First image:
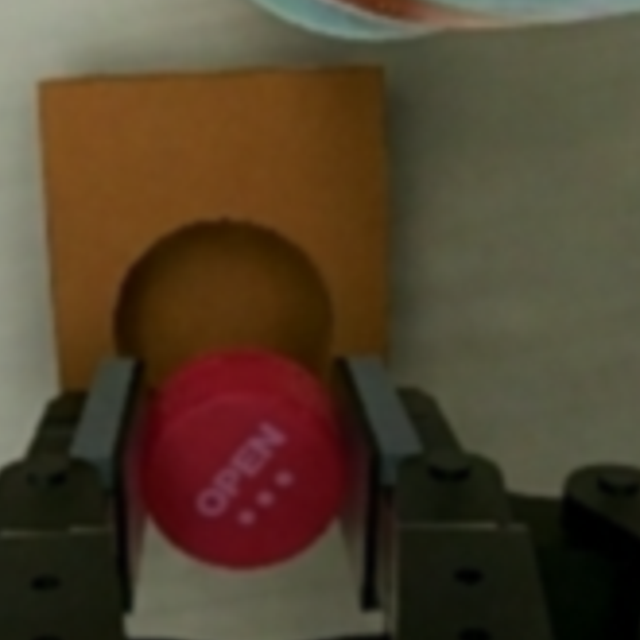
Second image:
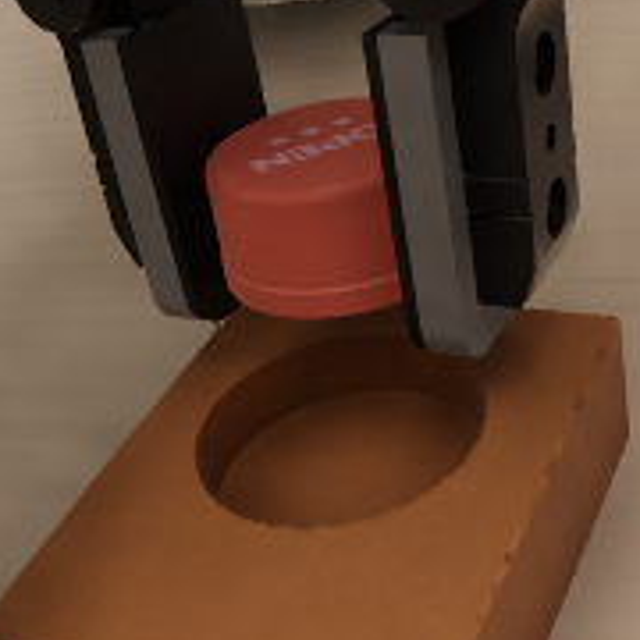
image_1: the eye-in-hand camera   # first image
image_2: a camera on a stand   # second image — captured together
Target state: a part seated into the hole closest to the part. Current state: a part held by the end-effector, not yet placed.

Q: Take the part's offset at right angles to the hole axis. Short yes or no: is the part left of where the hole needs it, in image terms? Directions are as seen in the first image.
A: No
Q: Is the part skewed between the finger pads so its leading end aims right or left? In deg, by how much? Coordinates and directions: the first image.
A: 0°
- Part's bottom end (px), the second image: [346, 255]
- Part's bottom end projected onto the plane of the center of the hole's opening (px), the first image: [238, 407]
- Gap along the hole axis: 14.5 mm
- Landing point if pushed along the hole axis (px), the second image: [370, 353]
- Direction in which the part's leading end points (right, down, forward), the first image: [-0.01, -0.23, 0.97]
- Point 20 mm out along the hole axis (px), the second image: [299, 278]
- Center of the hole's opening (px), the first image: [223, 328]
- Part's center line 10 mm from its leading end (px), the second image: [332, 178]
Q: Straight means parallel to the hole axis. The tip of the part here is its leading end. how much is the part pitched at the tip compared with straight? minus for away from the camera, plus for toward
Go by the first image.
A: +4°
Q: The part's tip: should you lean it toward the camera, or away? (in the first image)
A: away
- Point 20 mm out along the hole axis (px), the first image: [225, 366]
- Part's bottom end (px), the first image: [241, 440]
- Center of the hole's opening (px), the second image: [338, 422]
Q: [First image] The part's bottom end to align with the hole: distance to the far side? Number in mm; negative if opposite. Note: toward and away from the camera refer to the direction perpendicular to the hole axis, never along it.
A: -13.3
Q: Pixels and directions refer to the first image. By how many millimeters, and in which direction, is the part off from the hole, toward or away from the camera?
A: 13.3 mm away from the camera
